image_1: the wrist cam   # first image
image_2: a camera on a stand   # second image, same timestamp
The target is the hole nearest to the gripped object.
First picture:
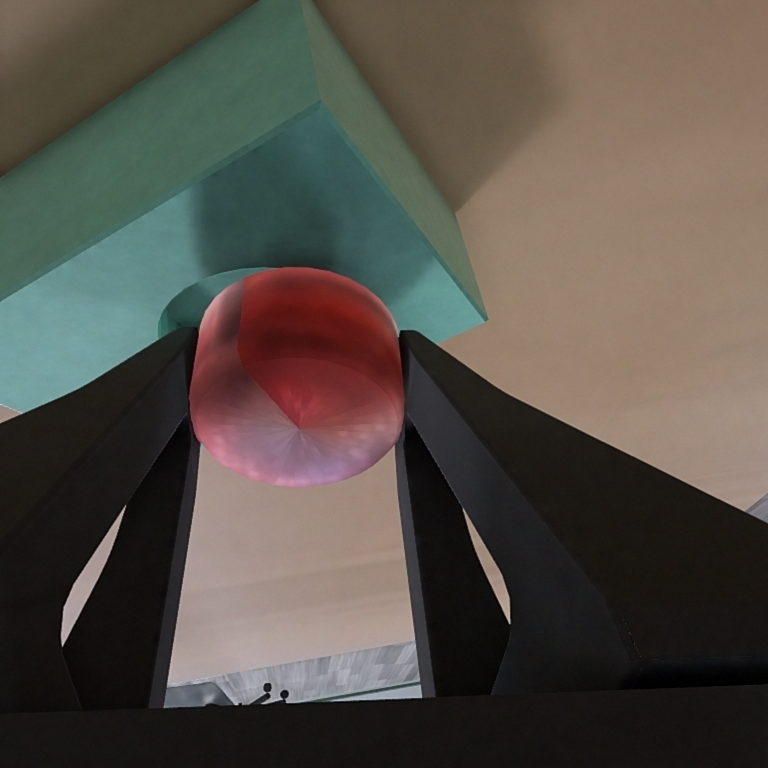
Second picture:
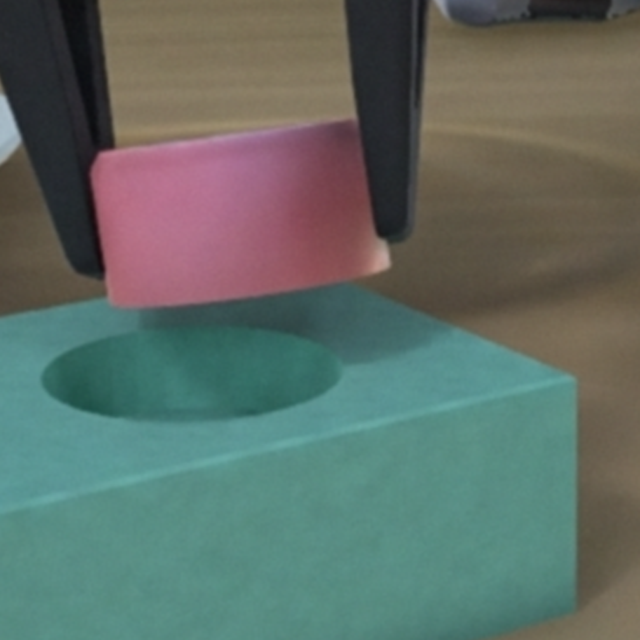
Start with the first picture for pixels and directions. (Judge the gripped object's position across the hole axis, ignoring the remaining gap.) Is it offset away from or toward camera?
Toward
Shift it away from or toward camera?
Away
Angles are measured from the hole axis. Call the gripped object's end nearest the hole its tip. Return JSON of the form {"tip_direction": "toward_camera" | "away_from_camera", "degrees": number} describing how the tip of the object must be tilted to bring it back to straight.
{"tip_direction": "toward_camera", "degrees": 11.0}
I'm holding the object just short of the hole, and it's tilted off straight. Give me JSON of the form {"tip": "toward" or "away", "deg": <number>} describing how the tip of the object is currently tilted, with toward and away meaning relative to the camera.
{"tip": "away", "deg": 11.0}
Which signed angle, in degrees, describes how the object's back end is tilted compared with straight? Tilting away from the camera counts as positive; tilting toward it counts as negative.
-11.0°
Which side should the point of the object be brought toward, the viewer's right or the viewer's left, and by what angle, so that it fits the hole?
The viewer's left, 6.4°
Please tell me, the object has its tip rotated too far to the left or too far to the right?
Too far to the right.
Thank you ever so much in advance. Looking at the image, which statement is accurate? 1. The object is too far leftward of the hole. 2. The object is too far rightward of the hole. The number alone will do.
2
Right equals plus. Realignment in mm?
-6.6 mm
